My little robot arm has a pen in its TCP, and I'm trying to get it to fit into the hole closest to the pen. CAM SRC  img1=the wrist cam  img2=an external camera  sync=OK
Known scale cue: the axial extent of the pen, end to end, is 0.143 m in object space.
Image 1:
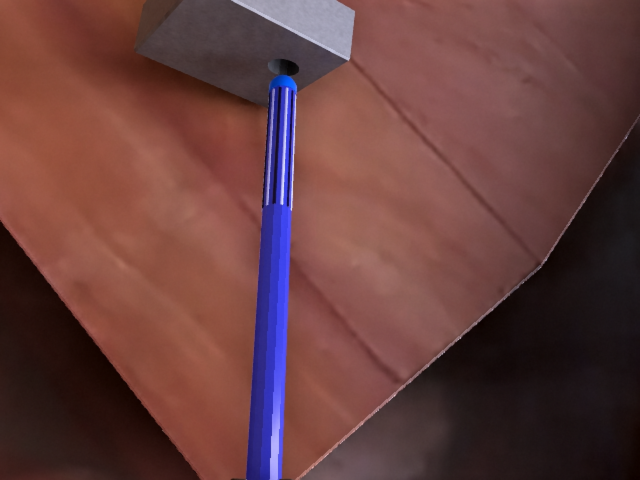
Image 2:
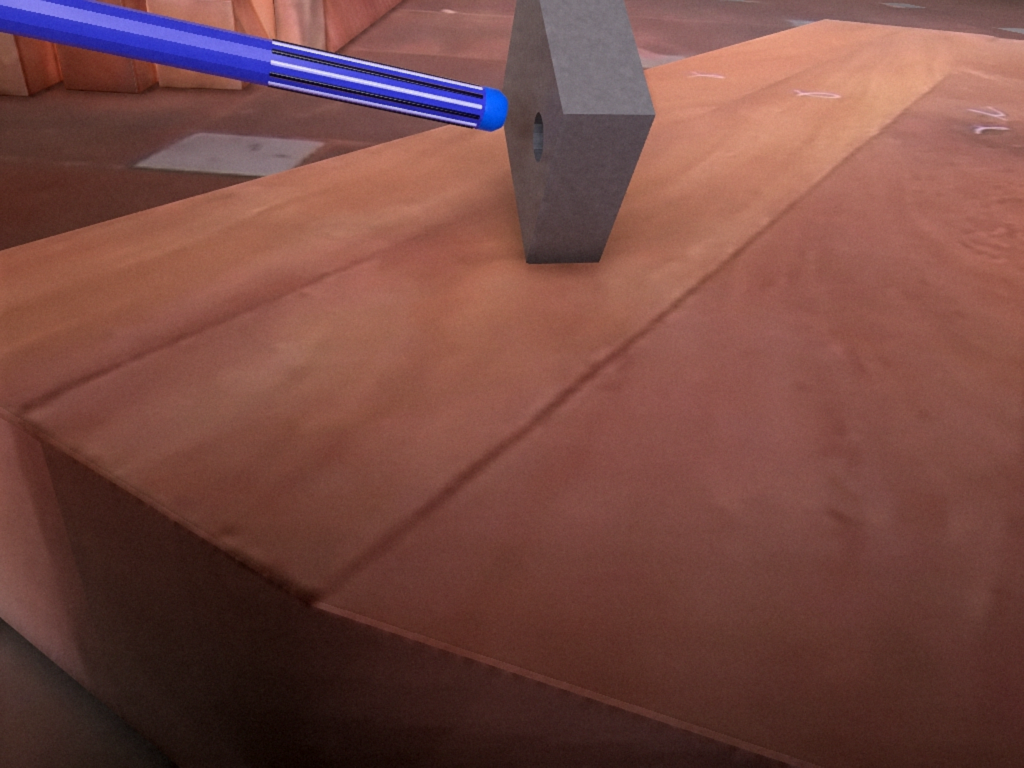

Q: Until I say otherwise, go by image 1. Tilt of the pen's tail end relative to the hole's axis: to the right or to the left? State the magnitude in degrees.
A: 4° right
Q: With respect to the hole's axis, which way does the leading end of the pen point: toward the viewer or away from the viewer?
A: away
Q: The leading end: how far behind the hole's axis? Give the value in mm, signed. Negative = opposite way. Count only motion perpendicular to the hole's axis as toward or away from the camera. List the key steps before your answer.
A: Image 1: leading end at (283, 81), hole at (283, 67)
Image 2: leading end at (502, 112), hole at (538, 137)
Let g be the gap along the axis, d the offset away from image 1's camera, and s the offset to the right in image 1
s ≈ 0.4 mm
In image 1 it looks 3.4 mm out along the axis: 0.86 g + 0.51 d = 3.4
In image 2 it looks -3.9 mm across the axis (down is positive): 0.96 d + 0.29 s = -3.9
Solving: g = 6.4 mm, d = -4.2 mm
=> -4.2
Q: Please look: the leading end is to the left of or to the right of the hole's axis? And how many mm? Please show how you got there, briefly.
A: Leading end at (283, 81), hole at (283, 67)
Gap along the axis ≈ 6.4 mm
Pushed straight in, it lands at (286, 59)
Its miss has a component of 1.6 px to the right
Scale that way ≈ 3.96 px/mm
Offset = 1.6 / 3.96 = 0.4 mm
=> 0.4 mm right
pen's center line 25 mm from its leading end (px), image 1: (278, 166)
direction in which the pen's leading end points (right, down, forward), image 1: [0.01, -0.89, 0.46]
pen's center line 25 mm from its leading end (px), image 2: (350, 80)
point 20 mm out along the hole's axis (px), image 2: (419, 137)
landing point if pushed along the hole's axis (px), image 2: (540, 113)
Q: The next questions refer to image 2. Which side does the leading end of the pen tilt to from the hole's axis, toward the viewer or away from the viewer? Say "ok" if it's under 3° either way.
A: away
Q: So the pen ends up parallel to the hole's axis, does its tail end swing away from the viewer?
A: yes
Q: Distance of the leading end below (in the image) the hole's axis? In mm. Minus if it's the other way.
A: -3.9
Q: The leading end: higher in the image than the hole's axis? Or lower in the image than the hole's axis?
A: higher
